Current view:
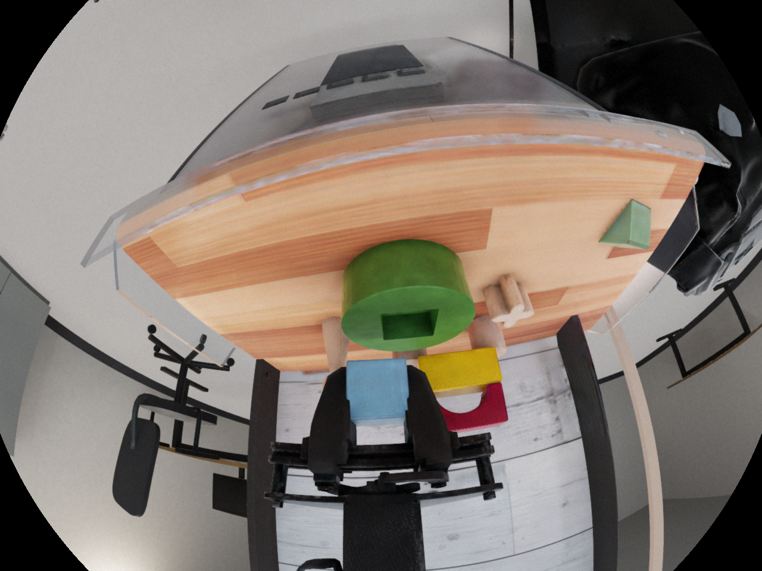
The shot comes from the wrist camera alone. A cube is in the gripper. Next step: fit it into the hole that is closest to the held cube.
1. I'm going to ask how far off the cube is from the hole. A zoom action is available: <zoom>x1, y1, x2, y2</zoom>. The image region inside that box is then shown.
<zoom>220, 220, 440, 440</zoom>
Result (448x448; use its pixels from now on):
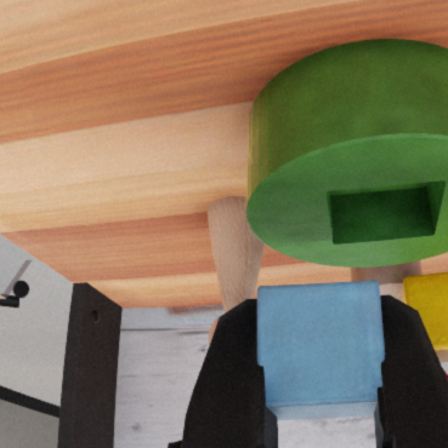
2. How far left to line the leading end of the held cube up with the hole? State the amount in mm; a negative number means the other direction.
-19.3
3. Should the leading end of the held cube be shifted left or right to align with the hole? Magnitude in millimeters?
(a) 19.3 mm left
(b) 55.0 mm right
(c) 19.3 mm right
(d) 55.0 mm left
c
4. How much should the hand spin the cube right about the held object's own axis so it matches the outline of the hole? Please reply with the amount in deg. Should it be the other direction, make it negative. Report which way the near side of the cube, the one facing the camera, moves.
-2
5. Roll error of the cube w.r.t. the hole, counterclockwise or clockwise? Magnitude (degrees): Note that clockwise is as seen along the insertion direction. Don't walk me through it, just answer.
clockwise, 2 degrees
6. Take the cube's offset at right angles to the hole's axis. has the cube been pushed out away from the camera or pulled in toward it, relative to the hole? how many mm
pulled in toward the camera, 3.1 mm
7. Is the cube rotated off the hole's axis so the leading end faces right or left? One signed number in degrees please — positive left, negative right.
-1
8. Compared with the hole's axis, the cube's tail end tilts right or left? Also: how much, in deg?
left, 1 degree
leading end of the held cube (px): [320, 302]
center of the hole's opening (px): [385, 215]
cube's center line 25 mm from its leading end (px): [324, 397]
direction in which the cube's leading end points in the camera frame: [-0.04, -0.81, 0.58]
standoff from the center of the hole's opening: 25.2 mm
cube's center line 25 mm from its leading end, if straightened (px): [326, 397]
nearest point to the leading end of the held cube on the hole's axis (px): [395, 299]
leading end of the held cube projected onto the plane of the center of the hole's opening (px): [315, 216]
